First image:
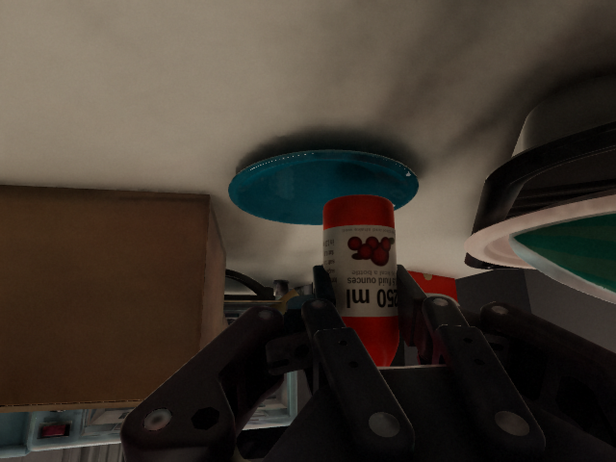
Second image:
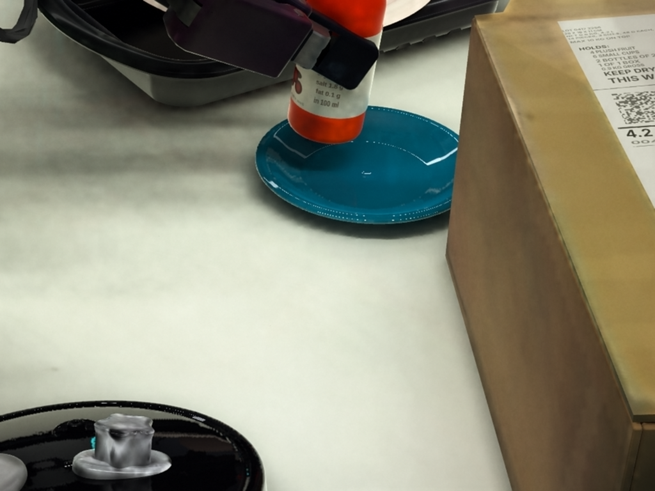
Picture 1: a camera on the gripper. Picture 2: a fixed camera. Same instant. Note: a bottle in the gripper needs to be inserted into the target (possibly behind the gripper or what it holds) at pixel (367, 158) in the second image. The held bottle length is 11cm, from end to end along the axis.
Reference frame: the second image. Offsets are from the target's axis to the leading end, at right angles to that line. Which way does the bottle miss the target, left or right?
left
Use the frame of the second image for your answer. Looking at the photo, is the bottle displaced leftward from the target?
Yes
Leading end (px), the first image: [357, 202]
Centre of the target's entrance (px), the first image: [322, 199]
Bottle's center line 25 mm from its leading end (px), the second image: [333, 77]
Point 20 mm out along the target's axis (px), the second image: [370, 118]
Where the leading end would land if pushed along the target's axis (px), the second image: [323, 143]
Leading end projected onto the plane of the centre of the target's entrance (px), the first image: [356, 186]
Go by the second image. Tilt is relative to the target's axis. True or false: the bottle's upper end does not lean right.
false
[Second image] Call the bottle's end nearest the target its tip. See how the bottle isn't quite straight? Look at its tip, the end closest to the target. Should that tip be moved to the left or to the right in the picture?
Right
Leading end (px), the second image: [324, 127]
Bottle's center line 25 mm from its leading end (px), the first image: [359, 253]
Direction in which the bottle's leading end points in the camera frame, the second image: [-0.16, 0.83, 0.54]
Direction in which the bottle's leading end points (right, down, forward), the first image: [0.00, -0.98, 0.18]
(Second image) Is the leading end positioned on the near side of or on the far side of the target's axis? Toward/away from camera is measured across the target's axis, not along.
Far side
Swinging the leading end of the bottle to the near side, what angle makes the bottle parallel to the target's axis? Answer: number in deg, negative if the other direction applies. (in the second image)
-1
